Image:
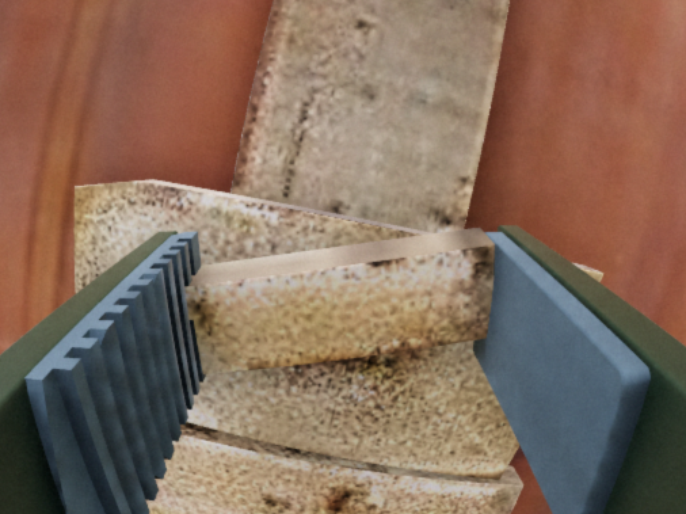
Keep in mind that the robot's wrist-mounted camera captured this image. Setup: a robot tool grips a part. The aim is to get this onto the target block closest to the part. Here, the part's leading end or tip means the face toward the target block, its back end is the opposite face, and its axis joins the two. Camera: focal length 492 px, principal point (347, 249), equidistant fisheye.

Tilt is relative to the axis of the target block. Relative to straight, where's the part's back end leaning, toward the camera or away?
It's leaning away from the camera.

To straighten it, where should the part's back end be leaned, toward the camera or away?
It should be leaned toward the camera.

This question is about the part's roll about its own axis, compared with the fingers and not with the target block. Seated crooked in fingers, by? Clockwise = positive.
-7°

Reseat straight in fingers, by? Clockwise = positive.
+7°

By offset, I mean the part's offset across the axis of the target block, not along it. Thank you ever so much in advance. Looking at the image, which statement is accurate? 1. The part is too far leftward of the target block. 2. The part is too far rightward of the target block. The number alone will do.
2

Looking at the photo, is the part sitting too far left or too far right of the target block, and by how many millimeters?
Too far right, 3.3 mm

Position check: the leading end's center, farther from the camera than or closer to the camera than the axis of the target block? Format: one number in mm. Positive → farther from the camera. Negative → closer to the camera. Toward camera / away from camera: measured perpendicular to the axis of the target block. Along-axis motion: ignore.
-11.1

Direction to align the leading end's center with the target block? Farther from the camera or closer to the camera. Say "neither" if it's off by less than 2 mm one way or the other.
Farther
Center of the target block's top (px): (318, 341)
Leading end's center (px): (339, 291)
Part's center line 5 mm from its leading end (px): (339, 304)
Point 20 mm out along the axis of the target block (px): (315, 386)
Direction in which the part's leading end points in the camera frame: [-0.03, -0.35, 0.93]
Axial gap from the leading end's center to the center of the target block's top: 5.5 mm
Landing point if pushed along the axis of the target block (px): (338, 283)
